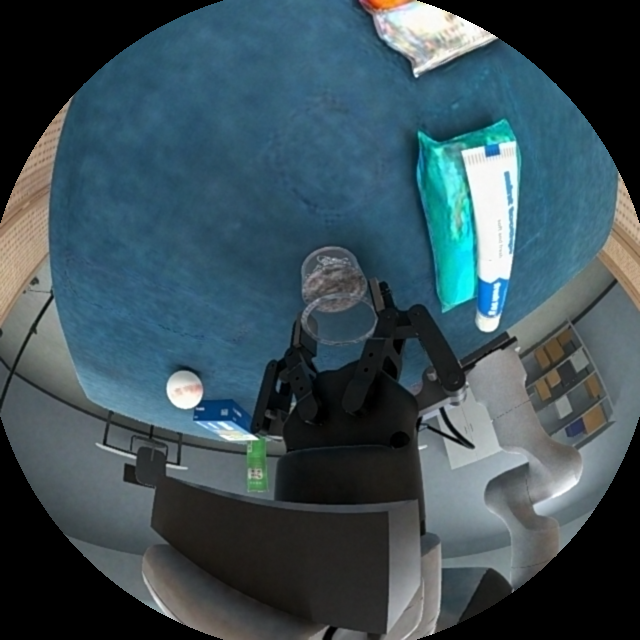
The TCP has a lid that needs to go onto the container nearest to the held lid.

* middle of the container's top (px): [334, 290]
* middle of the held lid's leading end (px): [341, 316]
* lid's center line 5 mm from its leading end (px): [341, 321]
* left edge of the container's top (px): [302, 297]
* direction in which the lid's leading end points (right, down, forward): [0.00, -0.76, 0.65]
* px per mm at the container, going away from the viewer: 0.8
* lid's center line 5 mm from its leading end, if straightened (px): [342, 321]
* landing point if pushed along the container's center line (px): [334, 287]
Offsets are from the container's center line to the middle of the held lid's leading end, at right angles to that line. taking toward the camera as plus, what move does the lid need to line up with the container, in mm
-3.0 mm
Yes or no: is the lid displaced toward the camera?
Yes
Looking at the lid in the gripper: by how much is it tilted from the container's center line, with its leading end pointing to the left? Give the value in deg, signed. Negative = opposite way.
-6
